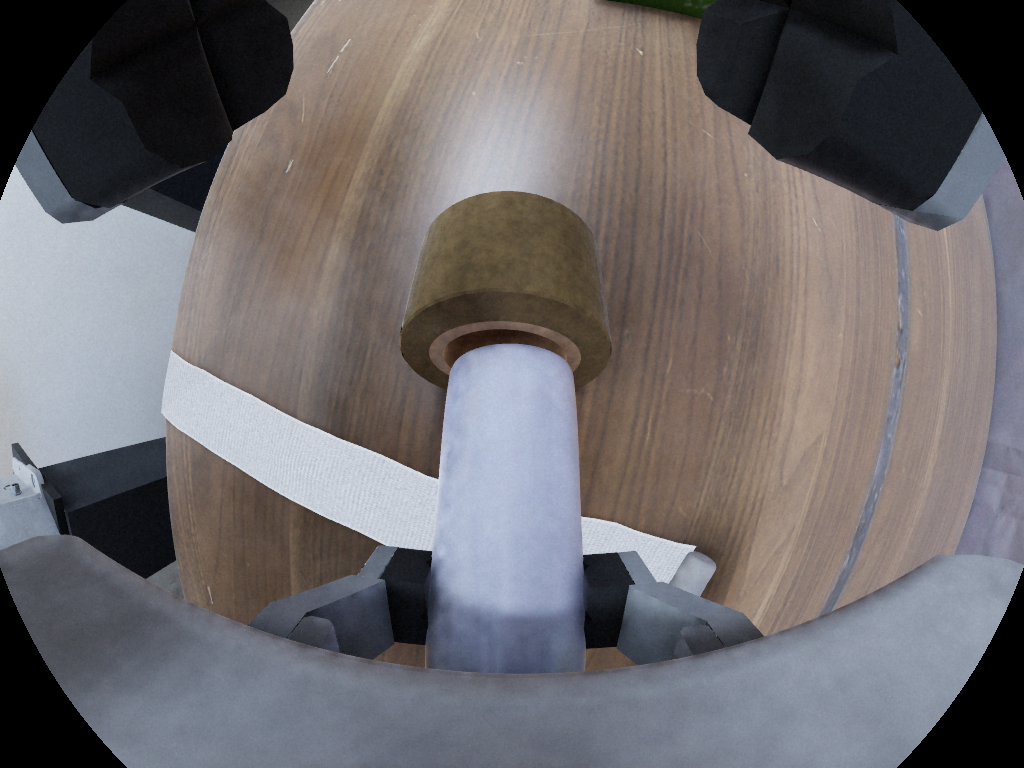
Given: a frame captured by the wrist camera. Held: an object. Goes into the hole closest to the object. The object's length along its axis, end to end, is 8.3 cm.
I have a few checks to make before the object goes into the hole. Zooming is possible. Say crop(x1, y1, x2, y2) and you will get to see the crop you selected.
crop(150, 240, 660, 750)
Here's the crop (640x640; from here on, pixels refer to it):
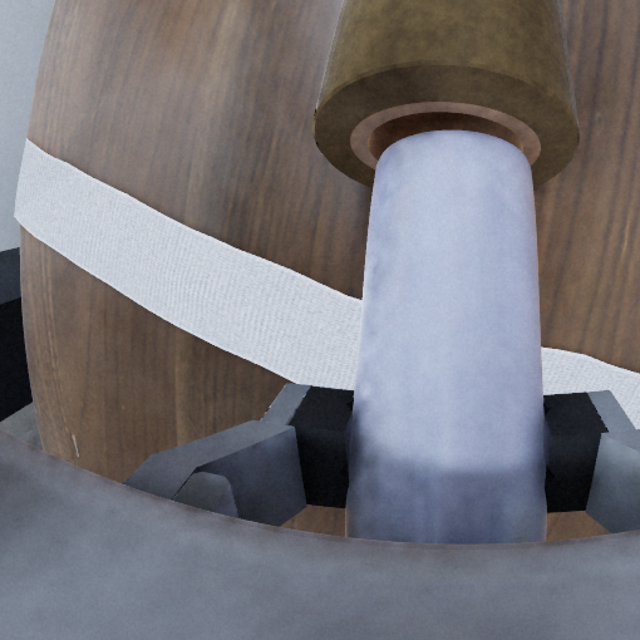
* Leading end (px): (453, 168)
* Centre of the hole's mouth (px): (445, 150)
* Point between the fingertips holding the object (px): (447, 420)
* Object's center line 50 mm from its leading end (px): (448, 395)
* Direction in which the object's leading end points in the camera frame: [0.02, -0.85, 0.53]
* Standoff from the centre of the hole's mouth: 4.3 mm
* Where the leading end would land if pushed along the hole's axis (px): (454, 151)
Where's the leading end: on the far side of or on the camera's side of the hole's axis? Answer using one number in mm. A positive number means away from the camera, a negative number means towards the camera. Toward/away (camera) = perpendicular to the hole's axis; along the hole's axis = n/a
0.6
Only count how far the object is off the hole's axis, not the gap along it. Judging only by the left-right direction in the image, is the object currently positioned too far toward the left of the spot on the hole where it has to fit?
No
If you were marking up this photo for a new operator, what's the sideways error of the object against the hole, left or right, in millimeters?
Right, 2.2 mm
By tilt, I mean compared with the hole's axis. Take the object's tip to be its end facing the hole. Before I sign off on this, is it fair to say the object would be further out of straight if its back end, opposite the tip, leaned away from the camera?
No
